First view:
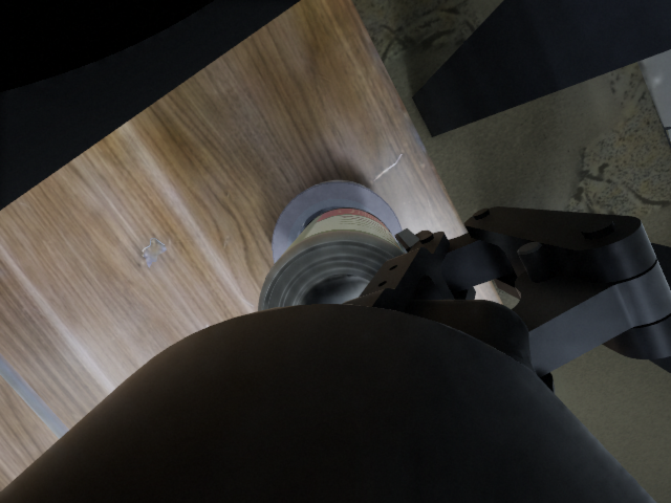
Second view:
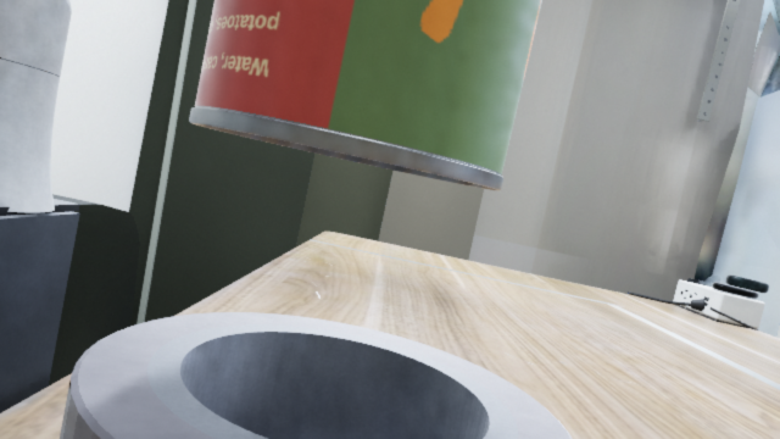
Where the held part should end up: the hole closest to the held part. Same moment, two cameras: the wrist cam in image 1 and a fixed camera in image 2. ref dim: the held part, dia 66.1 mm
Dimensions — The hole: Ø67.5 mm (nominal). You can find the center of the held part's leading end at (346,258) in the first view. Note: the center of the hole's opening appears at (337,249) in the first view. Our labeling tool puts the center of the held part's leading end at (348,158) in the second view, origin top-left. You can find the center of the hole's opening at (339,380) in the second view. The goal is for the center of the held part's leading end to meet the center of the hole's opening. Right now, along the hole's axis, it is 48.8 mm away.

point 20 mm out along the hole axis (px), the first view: (337,255)
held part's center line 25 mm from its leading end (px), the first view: (345,267)
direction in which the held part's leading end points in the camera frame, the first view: [0.04, -0.21, 0.98]
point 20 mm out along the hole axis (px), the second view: (357,293)
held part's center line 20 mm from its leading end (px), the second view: (368,66)
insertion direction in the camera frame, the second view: [-0.21, 0.98, 0.05]
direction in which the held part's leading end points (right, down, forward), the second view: [-0.21, 0.97, 0.07]
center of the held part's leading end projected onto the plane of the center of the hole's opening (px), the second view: (303,375)
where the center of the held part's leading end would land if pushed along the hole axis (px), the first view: (345,242)
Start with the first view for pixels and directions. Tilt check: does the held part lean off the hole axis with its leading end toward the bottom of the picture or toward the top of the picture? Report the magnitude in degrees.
1° down
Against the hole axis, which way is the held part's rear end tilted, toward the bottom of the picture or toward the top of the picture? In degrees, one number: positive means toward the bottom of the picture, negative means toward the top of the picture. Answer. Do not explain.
-1
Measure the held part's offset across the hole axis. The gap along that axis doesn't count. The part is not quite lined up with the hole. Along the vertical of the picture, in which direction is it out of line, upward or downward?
Upward
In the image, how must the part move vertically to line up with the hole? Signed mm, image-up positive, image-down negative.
-5 mm
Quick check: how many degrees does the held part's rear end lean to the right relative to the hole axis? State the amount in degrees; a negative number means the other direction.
-1
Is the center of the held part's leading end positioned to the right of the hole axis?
yes
